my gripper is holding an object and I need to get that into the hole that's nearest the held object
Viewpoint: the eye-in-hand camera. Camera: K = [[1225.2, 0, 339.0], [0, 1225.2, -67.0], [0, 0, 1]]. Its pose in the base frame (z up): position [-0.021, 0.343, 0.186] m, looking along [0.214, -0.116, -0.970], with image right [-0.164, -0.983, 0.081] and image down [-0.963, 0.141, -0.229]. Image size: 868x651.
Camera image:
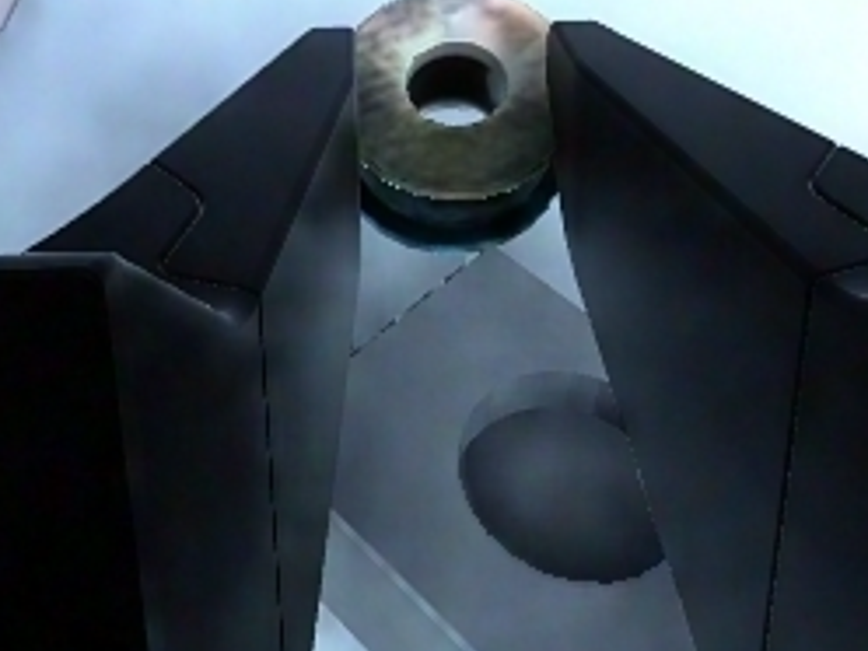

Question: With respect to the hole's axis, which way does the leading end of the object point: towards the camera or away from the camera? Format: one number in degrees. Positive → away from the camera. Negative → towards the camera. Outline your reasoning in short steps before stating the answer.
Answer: If it were straight, the object would be seen about 47° from end-on
It's seen about 30° from end-on
Its back end leans 47 - 30 = 17° towards the camera, so its leading end points away from the camera
=> 17

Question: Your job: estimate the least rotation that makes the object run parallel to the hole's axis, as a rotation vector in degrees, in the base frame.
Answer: [8, 15, -6]

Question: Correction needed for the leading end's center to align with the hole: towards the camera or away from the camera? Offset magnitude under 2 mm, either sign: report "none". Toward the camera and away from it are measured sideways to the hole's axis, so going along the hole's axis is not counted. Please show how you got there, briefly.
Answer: Leading end at (449, 148), hole at (574, 468)
Gap along the axis ≈ 33.2 mm
Pushed straight in, it lands at (423, 366)
Its miss has a component of 63.0 px away from the camera
Scale that way ≈ 7.88 px/mm
Offset = 63.0 / 7.88 = 8.0 mm
=> Towards

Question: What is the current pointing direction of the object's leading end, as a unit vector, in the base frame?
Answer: [-0.46, -0.08, -0.88]

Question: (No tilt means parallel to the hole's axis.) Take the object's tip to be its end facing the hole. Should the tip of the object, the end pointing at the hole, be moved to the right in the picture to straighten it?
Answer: No

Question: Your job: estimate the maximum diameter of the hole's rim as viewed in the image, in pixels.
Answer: 247 px

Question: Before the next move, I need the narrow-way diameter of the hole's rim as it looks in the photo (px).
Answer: 200 px

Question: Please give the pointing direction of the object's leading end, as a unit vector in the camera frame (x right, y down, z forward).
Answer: [0.09, 0.64, 0.77]

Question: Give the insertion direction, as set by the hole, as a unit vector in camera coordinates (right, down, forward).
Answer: [-0.04, 0.83, 0.55]

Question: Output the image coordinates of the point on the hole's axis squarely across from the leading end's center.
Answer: (627, 248)
